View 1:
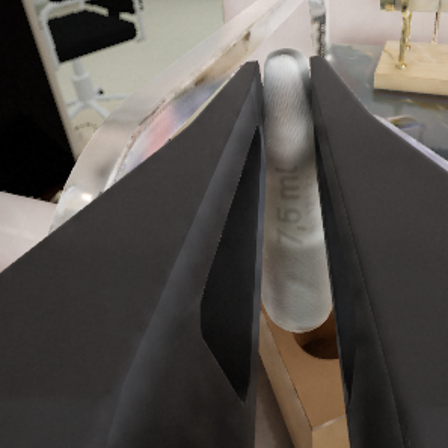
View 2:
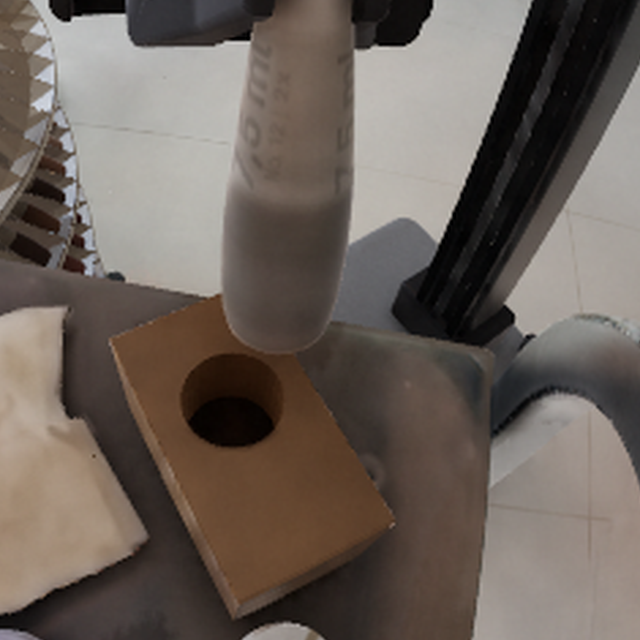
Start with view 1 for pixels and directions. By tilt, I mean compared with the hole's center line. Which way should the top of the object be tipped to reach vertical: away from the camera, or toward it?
away
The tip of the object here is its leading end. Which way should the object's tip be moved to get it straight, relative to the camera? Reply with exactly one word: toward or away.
toward
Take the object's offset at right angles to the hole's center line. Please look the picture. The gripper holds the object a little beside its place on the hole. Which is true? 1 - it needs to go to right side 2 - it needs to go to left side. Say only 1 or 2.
1
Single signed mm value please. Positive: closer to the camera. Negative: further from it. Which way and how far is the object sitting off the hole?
8.0
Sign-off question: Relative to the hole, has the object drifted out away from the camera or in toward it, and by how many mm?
In toward the camera, 8.0 mm
